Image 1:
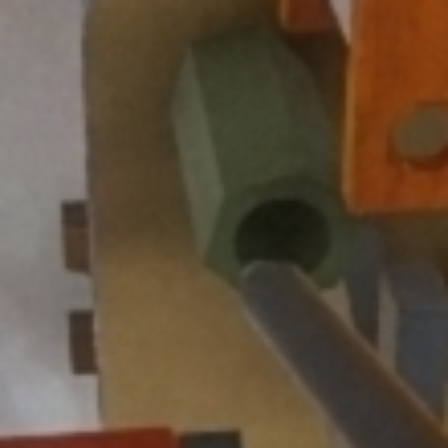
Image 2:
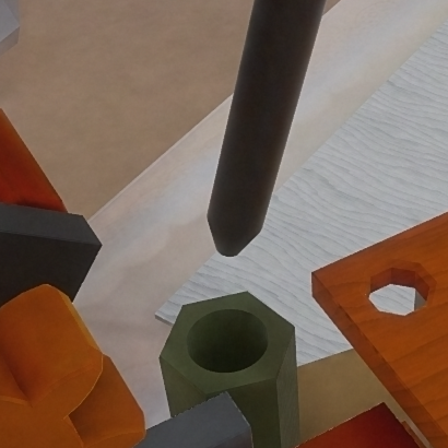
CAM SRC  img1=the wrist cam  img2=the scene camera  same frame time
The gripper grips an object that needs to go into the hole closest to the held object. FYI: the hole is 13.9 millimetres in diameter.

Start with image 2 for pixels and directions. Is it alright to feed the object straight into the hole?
No. Swing the object's back end 14° left and 4° away from the camera, pivoting on its leading end. Shift the object 2 mm left and 7 mm towards the camera. Then guide it straight in.
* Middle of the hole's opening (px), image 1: (282, 241)
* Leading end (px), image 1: (258, 275)
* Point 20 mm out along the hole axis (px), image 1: (305, 321)
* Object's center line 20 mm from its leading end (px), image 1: (307, 333)
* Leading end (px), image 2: (227, 248)
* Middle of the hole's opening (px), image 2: (227, 340)
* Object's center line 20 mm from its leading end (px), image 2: (250, 159)
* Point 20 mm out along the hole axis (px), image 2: (217, 257)
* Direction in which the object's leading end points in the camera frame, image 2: [-0.24, 0.64, 0.73]
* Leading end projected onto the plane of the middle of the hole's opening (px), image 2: (234, 309)
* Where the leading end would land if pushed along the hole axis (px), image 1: (243, 217)
